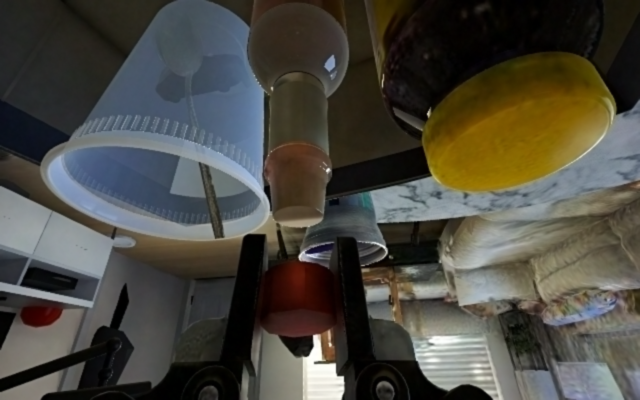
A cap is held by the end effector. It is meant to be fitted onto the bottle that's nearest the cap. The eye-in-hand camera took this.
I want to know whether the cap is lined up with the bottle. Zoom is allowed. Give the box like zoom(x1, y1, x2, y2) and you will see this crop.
zoom(170, 170, 370, 370)
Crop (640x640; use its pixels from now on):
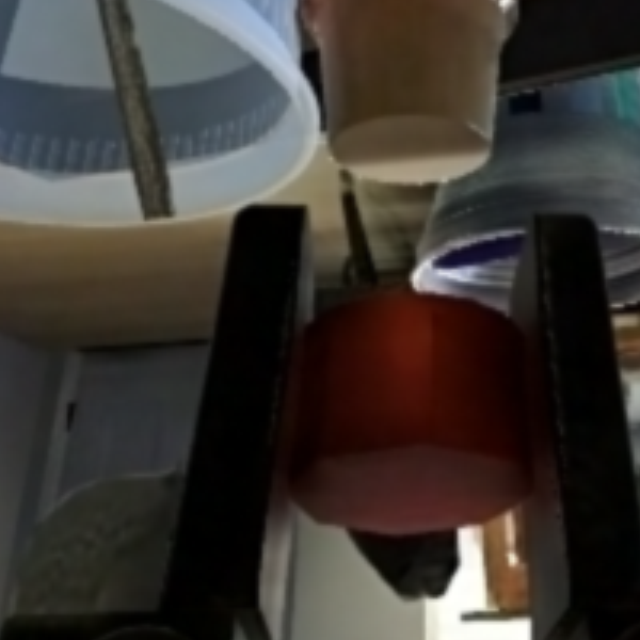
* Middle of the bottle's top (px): (410, 152)
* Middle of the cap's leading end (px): (411, 351)
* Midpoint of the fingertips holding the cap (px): (411, 255)
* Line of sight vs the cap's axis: 63°
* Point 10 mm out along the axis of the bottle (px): (409, 237)
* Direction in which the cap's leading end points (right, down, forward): [-0.04, -0.74, 0.67]
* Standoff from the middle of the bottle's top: 20.9 mm
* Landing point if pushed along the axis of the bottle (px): (412, 169)
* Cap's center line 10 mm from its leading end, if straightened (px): (410, 452)
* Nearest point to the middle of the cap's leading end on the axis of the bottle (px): (408, 340)
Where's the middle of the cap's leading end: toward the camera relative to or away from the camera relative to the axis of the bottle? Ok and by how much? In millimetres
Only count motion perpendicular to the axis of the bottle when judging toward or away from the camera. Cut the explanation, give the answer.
Away, 4.7 mm
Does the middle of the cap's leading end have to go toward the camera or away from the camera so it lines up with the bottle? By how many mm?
Toward, 4.7 mm
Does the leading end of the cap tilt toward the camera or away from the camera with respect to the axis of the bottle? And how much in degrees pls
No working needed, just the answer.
Away, 13°
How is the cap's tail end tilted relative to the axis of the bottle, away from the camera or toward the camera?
Toward
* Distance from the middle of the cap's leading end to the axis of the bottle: 4.7 mm
